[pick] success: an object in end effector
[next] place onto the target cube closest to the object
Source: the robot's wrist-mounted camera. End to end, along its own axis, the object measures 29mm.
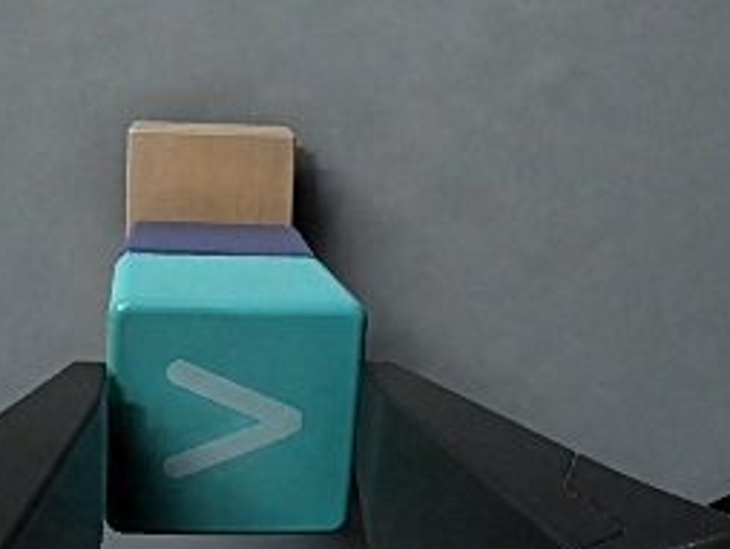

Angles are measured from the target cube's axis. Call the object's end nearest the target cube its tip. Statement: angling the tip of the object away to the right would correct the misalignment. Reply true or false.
true
